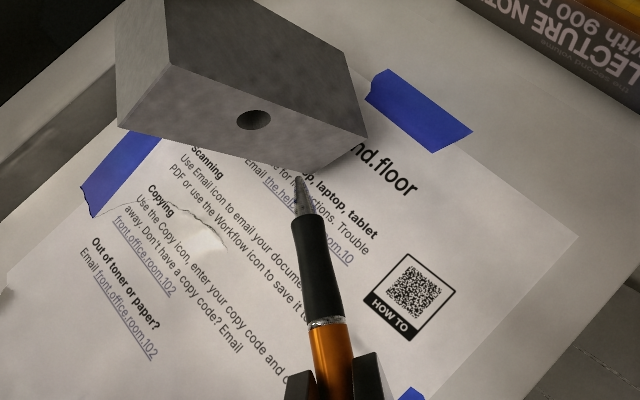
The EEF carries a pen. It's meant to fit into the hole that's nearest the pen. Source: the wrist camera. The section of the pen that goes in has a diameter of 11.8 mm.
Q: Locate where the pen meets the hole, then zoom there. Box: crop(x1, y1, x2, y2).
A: crop(100, 50, 420, 370)
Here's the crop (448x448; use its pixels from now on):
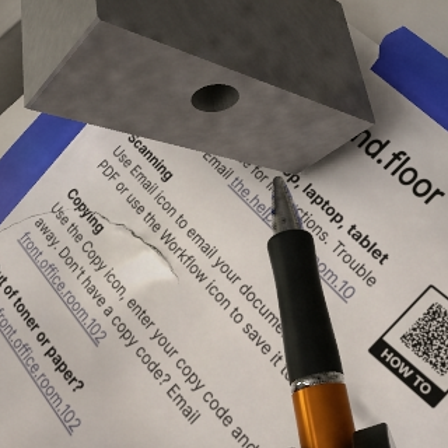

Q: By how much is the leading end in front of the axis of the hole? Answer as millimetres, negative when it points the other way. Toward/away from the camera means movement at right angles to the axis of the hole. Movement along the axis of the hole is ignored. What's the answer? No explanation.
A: 9

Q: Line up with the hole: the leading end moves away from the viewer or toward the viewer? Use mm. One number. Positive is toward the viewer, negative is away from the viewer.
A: -9

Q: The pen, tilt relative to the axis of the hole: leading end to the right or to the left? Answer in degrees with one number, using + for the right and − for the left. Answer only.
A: 1

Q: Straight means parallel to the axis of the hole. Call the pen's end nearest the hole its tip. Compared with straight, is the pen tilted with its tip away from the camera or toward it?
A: It's tilted with its tip away from the camera.

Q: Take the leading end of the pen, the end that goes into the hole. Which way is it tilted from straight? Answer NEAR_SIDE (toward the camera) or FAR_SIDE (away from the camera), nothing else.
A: FAR_SIDE

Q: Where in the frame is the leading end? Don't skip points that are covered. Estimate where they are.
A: [277, 178]

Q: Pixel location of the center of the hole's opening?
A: [215, 98]

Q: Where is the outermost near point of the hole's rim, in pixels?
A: [211, 84]

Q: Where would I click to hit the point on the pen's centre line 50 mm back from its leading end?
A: [314, 365]

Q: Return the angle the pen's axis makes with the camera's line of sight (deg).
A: 58 degrees

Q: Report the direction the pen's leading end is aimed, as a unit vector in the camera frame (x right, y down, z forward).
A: [-0.19, -0.86, 0.47]

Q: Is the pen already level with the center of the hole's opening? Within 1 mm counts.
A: no

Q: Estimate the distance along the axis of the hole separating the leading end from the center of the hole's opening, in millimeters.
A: 34 mm

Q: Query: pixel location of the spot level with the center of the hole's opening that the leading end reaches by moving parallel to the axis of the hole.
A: [255, 73]
